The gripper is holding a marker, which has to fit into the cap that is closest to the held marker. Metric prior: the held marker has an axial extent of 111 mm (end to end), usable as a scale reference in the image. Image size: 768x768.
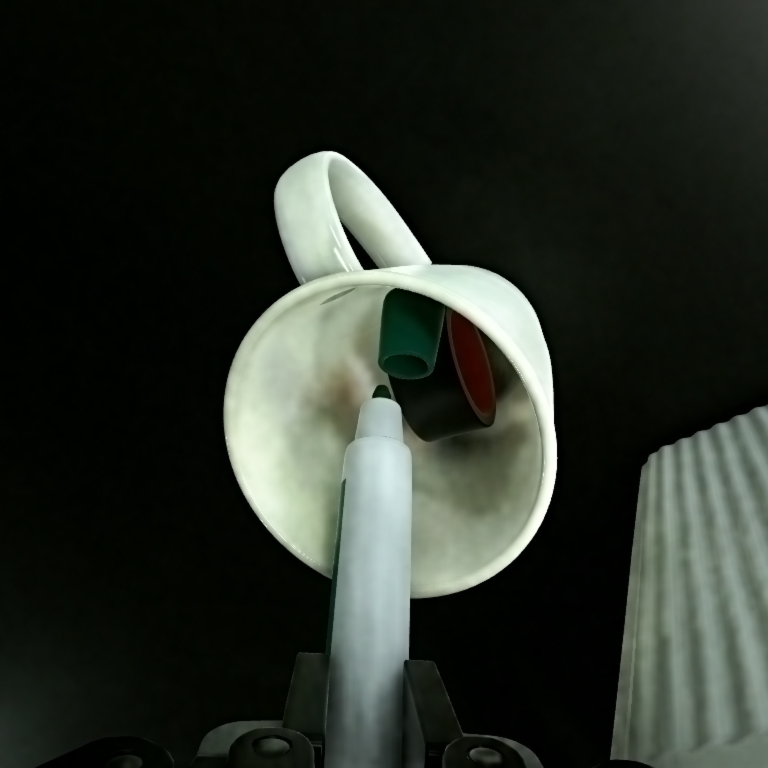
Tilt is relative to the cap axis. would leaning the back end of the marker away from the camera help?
yes
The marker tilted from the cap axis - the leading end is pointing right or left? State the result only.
Left
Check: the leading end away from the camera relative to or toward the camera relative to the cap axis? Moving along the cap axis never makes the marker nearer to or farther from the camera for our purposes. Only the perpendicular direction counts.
Toward
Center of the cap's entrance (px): (405, 366)
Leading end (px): (382, 387)
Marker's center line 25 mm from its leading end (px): (377, 466)
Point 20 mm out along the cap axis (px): (395, 428)
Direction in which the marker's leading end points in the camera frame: [0.04, -0.80, 0.59]
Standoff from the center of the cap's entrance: 1.0 cm
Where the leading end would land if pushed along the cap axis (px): (387, 357)
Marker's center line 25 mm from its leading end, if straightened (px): (366, 471)
